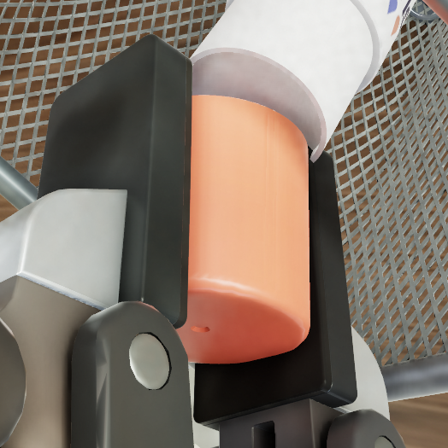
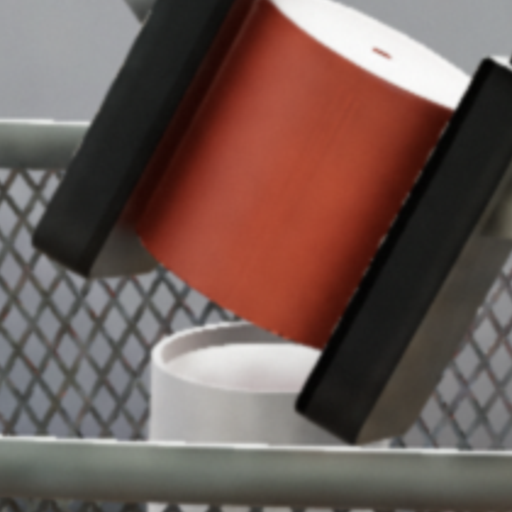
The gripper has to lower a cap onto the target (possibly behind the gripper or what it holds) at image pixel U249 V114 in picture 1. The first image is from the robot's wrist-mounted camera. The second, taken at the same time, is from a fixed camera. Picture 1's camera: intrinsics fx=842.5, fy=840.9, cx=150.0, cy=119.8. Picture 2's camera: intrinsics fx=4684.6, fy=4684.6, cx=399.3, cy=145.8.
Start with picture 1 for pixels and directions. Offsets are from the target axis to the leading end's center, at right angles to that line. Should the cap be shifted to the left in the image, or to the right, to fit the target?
It should be shifted to the right.
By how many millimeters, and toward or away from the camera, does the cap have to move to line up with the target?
2.2 mm toward the camera.
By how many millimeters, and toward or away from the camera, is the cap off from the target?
2.2 mm away from the camera.
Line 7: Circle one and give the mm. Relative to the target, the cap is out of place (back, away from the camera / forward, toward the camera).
Back, away from the camera, 2.2 mm
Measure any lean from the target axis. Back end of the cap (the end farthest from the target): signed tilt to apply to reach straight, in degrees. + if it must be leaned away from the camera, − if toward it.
-2°
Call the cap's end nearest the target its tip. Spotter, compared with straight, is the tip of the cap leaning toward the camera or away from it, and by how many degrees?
Toward the camera, 2°
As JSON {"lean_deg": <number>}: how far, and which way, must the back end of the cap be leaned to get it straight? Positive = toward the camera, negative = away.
{"lean_deg": 2}
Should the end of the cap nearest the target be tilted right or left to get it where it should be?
right
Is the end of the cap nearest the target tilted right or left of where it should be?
left
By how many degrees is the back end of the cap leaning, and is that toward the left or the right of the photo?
26°, toward the right.
